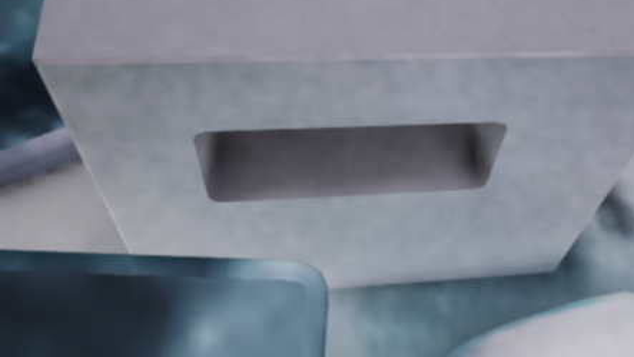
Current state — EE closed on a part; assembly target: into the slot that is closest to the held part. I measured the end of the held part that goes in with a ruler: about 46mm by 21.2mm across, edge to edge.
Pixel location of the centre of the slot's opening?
[354, 163]
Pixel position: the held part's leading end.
[151, 264]
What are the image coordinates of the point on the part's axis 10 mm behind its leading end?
[139, 346]
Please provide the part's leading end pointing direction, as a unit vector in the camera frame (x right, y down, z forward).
[0.01, -0.94, 0.34]
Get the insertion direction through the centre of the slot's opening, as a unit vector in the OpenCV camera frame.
[-0.13, -0.83, 0.54]
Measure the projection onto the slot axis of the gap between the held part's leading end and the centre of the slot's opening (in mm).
19.8 mm
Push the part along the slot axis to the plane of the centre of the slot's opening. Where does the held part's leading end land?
[163, 132]
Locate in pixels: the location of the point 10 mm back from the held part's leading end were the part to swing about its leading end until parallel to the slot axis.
[145, 342]
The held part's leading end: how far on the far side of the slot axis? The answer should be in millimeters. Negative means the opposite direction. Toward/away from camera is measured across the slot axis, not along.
-10.2
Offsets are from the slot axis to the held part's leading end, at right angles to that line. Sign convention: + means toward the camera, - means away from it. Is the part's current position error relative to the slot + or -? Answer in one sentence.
The error is +.
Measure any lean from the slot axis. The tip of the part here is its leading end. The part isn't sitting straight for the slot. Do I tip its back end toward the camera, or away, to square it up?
Toward
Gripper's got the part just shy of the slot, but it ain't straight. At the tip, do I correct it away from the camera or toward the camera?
Away
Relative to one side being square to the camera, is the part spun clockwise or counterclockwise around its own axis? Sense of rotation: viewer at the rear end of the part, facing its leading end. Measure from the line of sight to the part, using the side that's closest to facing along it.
counterclockwise
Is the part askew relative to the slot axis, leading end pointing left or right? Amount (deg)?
right, 5°
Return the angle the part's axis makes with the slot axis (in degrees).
15°
